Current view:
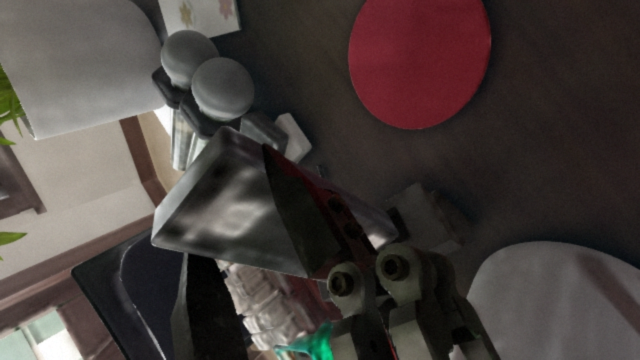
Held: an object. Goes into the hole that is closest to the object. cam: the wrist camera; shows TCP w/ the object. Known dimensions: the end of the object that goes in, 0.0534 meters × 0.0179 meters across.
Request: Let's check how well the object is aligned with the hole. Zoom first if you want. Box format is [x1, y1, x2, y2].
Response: [140, 20, 480, 360]
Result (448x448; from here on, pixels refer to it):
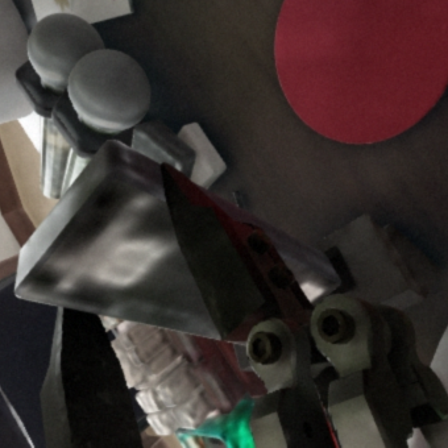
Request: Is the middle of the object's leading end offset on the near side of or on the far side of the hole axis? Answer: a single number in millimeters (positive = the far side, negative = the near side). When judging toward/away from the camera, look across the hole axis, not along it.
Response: -2.4
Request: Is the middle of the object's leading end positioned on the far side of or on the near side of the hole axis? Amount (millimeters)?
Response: Near side, 2.4 mm
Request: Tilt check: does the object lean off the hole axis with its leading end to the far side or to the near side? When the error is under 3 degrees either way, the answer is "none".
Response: Near side
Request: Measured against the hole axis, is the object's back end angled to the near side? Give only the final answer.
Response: No
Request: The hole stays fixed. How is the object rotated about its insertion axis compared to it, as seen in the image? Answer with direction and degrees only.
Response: counterclockwise 7 degrees
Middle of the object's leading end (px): x=292, y=302
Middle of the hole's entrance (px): x=294, y=294
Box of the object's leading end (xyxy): [248, 254, 345, 349]
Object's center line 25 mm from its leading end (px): x=258, y=290
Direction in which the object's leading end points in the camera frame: [0.68, 0.36, 0.64]
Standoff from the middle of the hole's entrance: 3.5 mm
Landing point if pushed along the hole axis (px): x=296, y=303
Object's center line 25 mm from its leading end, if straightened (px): x=264, y=294
